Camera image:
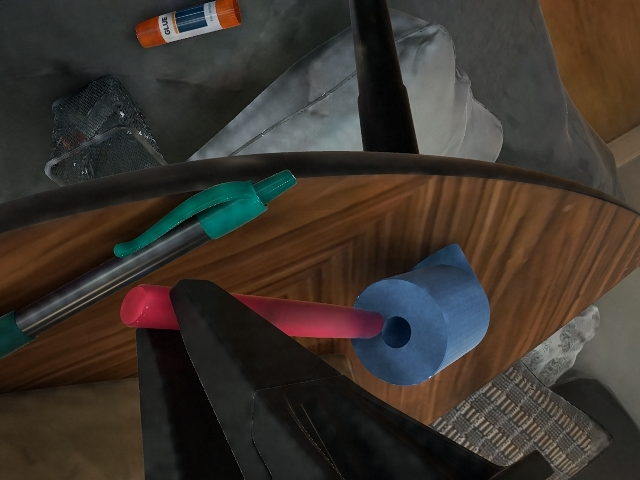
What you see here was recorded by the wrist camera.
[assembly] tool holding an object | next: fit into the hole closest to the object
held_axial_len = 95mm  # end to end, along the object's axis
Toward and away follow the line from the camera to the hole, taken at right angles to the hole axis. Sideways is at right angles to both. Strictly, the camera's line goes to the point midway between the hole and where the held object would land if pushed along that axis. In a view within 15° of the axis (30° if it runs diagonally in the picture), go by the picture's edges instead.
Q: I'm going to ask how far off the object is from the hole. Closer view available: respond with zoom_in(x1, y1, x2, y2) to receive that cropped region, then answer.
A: zoom_in(300, 280, 440, 420)
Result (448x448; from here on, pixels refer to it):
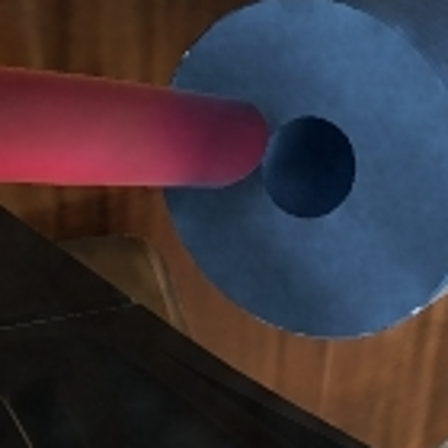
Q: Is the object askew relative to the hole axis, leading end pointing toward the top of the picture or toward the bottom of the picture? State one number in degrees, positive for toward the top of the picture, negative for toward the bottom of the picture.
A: -14
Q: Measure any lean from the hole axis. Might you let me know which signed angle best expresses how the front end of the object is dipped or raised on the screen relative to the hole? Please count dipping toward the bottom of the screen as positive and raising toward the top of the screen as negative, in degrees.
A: +14°
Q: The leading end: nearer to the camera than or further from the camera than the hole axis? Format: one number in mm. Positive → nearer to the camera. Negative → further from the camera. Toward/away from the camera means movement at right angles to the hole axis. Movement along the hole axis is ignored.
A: -5
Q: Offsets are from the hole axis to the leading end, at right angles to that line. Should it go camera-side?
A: Yes.
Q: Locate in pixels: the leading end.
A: [241, 140]
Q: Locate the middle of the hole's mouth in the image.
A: [308, 167]
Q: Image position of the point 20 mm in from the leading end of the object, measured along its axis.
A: [129, 130]
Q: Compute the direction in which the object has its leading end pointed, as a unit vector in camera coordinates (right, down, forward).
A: [0.60, 0.15, 0.79]
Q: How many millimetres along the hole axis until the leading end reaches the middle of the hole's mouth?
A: 2 mm
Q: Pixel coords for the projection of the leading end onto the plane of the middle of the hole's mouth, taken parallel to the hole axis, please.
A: [249, 137]
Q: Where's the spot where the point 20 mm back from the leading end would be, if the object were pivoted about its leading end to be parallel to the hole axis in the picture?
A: [145, 179]
